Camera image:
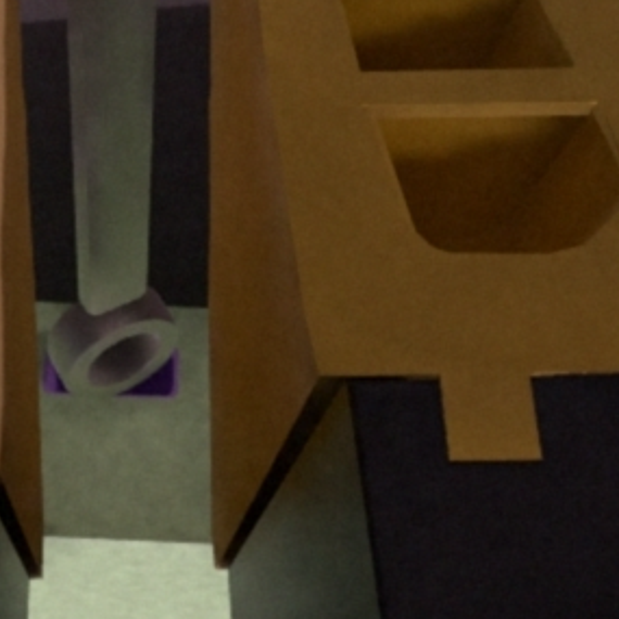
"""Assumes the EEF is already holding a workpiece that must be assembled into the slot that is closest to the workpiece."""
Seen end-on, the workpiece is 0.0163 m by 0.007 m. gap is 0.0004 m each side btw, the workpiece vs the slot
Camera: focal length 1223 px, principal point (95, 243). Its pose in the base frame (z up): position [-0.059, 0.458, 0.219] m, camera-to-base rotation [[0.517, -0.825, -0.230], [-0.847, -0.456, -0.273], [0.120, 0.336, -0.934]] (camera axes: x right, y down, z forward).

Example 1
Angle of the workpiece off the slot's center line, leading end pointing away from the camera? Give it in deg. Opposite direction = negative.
+1.2
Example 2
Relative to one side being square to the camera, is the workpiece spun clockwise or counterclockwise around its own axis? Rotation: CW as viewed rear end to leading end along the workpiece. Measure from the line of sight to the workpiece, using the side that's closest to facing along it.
Counterclockwise
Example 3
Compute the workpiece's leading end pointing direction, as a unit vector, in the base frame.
[-0.67, -0.50, -0.55]
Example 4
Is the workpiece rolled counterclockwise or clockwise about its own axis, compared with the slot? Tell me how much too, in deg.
29.4 degrees counterclockwise
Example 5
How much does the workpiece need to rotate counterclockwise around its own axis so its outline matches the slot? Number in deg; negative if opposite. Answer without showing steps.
-29.4
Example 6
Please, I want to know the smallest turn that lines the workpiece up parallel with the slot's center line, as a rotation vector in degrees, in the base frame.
[-1, 1, 0]
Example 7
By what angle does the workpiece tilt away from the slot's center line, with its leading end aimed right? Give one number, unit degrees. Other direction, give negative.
-0.7
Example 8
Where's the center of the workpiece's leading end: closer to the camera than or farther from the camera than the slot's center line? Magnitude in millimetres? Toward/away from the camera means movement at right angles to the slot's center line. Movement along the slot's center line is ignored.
1.7 mm closer
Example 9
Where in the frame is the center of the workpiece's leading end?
(112, 373)
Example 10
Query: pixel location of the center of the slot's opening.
(111, 369)
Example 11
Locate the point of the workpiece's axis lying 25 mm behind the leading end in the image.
(112, 265)
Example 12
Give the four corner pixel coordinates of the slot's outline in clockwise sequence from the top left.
(51, 343), (174, 348), (173, 396), (46, 391)
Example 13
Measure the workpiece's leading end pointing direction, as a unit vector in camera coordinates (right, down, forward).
[0.01, 0.60, 0.80]
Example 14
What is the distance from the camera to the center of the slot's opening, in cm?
16.7 cm
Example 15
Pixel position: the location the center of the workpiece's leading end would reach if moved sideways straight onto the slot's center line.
(111, 362)
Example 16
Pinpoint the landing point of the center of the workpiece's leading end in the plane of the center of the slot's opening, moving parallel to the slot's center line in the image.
(113, 380)
